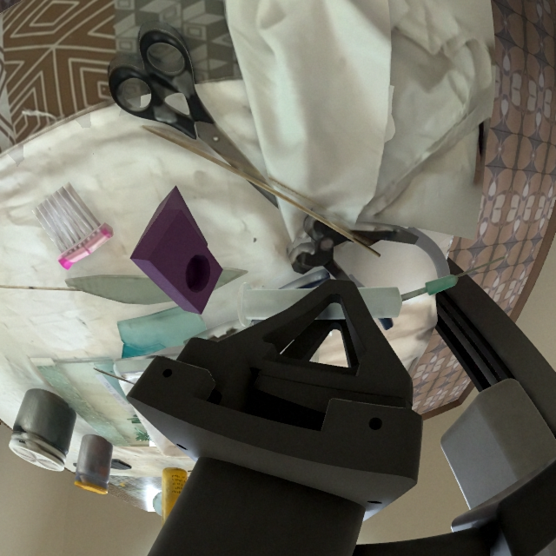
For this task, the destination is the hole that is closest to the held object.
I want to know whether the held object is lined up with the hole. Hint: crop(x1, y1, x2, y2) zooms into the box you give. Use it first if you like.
crop(70, 140, 380, 450)
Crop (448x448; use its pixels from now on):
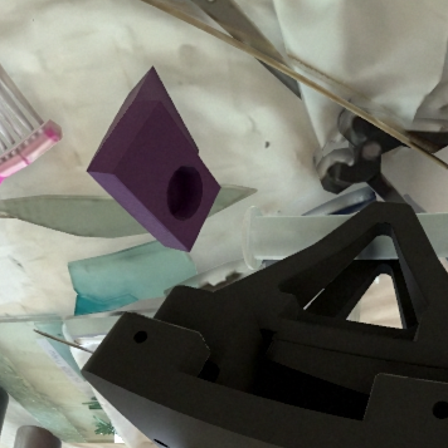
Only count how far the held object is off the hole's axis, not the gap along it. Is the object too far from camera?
No
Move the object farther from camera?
Yes
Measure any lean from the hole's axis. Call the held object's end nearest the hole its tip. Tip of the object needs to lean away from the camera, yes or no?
Yes
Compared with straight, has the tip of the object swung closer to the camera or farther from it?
closer
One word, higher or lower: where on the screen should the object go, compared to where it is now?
higher
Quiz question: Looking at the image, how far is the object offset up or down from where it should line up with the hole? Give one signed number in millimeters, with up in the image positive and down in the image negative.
-14 mm
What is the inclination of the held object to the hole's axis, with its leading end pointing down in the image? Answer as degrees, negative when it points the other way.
9
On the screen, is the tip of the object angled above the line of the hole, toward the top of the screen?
No
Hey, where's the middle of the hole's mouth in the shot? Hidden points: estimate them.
[185, 192]
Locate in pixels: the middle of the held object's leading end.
[252, 237]
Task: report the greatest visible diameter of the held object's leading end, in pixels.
63 px
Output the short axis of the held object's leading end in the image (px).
20 px
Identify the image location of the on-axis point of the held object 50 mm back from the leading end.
[388, 236]
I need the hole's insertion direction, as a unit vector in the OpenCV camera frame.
[-0.91, -0.11, 0.40]
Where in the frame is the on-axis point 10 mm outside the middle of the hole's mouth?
[203, 195]
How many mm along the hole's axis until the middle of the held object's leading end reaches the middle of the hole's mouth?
42 mm
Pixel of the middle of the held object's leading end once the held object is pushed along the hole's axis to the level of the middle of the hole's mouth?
[168, 222]
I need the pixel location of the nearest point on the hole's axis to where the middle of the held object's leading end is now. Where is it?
[267, 204]
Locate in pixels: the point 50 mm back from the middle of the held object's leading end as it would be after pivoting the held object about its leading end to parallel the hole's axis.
[383, 260]
